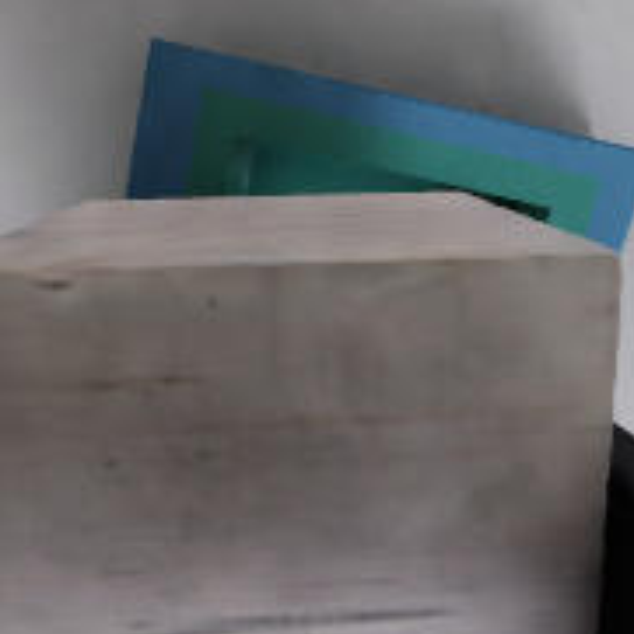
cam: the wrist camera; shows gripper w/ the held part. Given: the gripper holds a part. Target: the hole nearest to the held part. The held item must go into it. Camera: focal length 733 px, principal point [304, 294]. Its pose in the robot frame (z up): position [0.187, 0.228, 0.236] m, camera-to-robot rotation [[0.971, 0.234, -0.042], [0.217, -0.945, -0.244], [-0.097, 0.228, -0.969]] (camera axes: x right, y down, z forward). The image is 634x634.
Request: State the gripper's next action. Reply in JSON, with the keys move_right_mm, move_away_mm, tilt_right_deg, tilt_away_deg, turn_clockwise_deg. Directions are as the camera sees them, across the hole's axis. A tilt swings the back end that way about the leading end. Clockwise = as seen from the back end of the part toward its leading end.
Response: {"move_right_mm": 14.2, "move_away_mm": -6.7, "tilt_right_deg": -7, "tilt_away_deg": 2, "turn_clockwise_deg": 14}
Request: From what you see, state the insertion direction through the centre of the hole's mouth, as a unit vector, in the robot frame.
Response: [0.00, 0.00, -1.00]
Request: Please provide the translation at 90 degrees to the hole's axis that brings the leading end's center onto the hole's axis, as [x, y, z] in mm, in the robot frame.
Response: [14.3, 6.4, 0.0]
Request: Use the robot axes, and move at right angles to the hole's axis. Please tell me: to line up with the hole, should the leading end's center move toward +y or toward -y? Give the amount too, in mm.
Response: 6 mm +y
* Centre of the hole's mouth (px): [354, 319]
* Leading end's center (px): [281, 369]
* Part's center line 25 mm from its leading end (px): [280, 411]
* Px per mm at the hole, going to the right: 3.8
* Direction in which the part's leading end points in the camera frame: [-0.02, -0.22, 0.97]
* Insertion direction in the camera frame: [0.10, -0.23, 0.97]
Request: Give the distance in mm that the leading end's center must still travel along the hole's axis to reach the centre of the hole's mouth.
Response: Can't tell exactly from this far: about 21 to 42 mm. A closer look would settle it.
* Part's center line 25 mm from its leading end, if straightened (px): [265, 411]
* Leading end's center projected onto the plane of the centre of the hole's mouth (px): [296, 329]
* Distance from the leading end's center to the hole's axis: 16 mm
